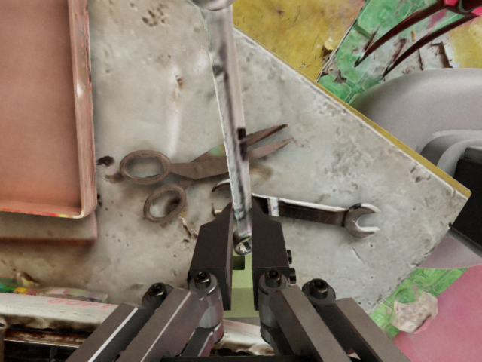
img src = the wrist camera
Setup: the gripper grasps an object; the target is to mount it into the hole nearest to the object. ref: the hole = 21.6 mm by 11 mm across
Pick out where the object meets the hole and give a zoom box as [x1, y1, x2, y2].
[180, 130, 330, 280]
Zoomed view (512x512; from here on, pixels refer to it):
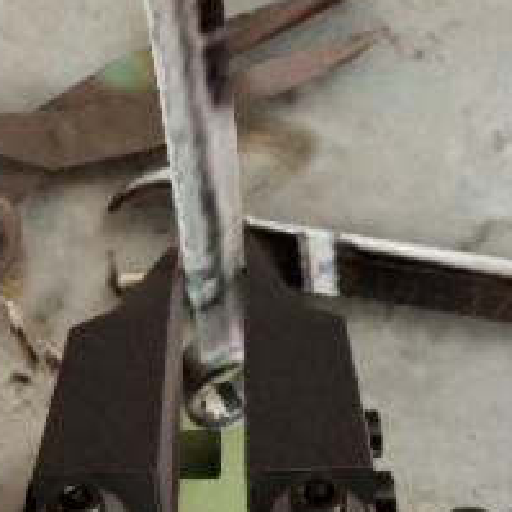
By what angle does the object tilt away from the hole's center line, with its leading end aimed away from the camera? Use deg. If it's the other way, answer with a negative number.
-1
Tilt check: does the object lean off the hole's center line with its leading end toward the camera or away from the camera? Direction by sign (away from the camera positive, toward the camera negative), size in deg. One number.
-1
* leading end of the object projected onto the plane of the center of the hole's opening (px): (236,472)
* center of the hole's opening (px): (166,454)
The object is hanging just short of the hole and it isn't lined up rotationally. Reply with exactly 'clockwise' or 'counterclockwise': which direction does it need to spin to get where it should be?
clockwise
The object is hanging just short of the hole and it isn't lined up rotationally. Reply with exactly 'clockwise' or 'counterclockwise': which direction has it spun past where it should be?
counterclockwise
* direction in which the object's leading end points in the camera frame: [0.10, 0.78, 0.61]
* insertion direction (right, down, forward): [0.07, 0.77, 0.63]
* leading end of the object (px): (230,409)
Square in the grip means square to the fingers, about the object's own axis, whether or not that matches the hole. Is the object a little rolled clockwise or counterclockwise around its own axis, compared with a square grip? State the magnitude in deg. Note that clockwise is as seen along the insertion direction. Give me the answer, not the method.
24° counterclockwise
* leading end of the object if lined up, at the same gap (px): (155,392)
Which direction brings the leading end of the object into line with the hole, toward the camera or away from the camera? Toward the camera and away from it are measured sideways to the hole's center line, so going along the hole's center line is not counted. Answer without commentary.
away
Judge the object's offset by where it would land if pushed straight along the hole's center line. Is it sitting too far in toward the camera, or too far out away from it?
Too far in toward the camera
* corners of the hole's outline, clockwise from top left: (114,432), (221,428), (221,478), (109,481)
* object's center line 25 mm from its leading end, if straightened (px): (221,315)
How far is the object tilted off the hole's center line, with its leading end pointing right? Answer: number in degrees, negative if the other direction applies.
2
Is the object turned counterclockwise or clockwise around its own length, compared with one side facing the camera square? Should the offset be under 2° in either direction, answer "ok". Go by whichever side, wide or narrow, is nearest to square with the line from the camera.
counterclockwise
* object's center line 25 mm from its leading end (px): (217,313)
